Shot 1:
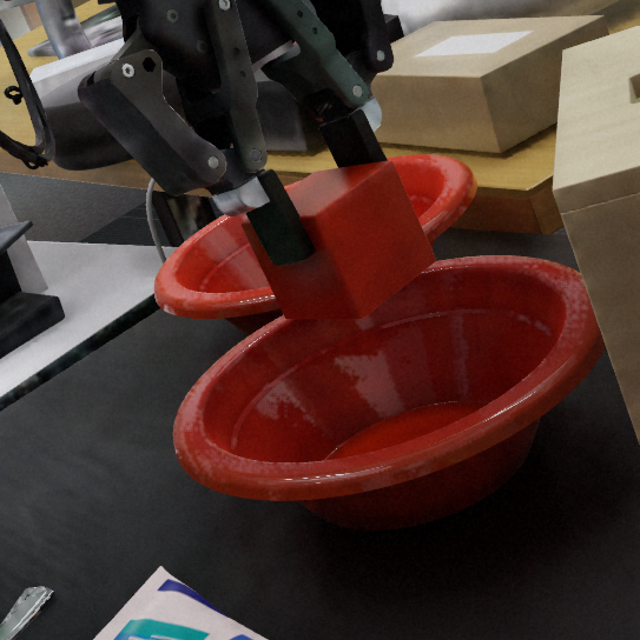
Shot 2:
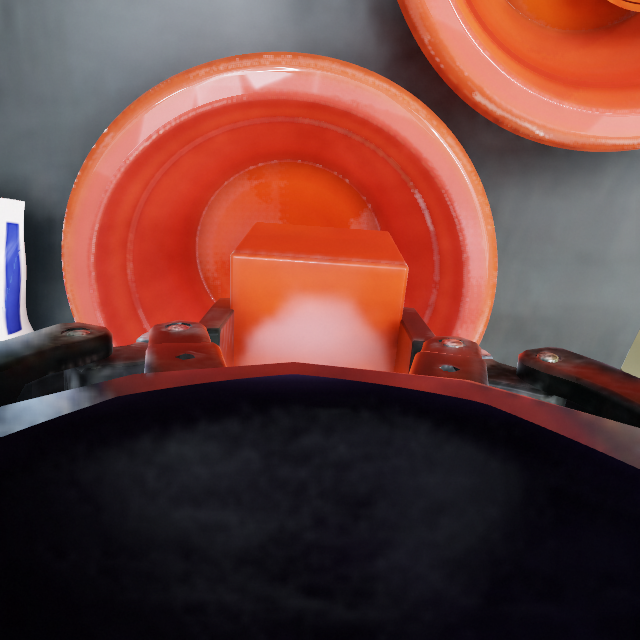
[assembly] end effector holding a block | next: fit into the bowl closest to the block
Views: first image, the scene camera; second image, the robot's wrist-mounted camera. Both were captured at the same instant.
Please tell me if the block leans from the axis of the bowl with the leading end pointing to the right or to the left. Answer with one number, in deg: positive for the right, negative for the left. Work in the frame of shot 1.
3
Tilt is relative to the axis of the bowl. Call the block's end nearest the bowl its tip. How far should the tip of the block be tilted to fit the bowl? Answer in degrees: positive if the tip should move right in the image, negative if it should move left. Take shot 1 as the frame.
-3°
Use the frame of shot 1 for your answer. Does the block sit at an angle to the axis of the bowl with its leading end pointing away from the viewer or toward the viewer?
Toward
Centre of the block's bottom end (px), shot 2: (317, 291)
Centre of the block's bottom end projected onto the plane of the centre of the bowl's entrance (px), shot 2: (318, 270)
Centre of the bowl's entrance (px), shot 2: (280, 296)
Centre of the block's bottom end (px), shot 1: (360, 291)
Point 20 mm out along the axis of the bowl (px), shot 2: (275, 317)
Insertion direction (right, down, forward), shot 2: [0.01, -0.42, 0.91]
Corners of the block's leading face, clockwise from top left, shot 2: (254, 221), (389, 230), (375, 355), (252, 346)
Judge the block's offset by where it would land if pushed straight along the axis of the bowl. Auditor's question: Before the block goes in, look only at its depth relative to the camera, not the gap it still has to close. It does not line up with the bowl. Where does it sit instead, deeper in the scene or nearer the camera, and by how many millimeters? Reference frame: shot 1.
Deeper in the scene, 19 mm
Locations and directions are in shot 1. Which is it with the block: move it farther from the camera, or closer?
Move it closer to the camera, 19 mm.
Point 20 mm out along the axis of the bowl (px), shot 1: (359, 315)
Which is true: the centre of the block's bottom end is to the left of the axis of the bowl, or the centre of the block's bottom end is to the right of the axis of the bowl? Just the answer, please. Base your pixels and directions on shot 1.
Right
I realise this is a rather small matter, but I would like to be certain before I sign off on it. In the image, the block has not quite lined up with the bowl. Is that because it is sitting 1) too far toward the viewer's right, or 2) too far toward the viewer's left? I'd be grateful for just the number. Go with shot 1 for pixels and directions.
1
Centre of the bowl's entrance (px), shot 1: (376, 358)
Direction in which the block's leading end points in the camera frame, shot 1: [0.45, 0.86, 0.24]
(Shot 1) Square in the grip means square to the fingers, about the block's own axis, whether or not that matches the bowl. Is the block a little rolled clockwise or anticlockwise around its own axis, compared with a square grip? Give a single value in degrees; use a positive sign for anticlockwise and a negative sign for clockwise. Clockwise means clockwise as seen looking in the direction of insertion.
-1
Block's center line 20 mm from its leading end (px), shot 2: (316, 310)
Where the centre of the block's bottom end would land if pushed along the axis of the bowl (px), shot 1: (378, 337)
